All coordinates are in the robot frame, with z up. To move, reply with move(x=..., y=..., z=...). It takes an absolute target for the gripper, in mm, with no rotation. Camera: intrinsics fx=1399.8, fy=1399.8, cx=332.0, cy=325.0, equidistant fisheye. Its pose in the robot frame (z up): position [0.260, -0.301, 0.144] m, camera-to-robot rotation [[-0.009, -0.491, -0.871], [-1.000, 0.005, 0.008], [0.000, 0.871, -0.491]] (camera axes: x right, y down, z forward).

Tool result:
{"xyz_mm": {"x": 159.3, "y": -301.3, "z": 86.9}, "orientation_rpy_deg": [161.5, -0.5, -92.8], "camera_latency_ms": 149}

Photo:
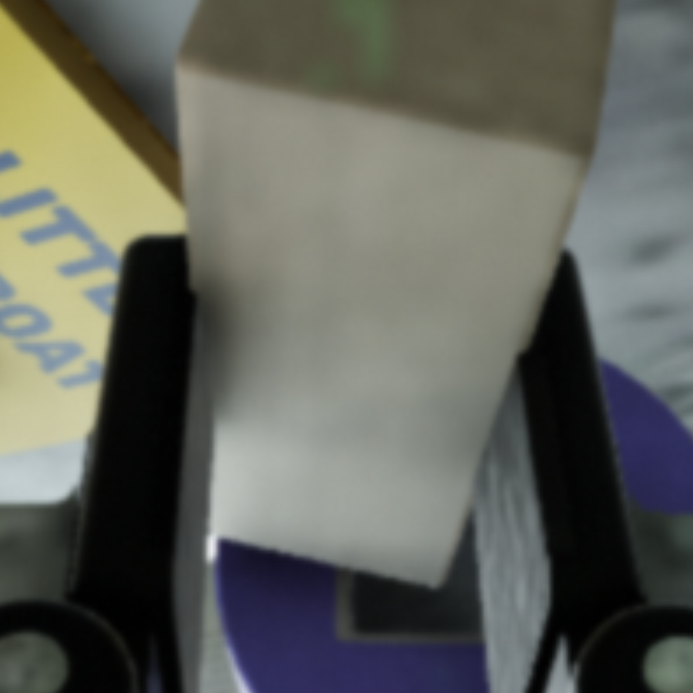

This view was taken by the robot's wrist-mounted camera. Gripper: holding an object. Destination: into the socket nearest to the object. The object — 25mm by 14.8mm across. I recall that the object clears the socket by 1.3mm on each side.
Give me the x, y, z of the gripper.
{"x": 159.3, "y": -301.3, "z": 86.9}
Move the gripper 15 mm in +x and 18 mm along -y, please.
move(x=174.3, y=-319.3, z=86.9)
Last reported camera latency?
149 ms
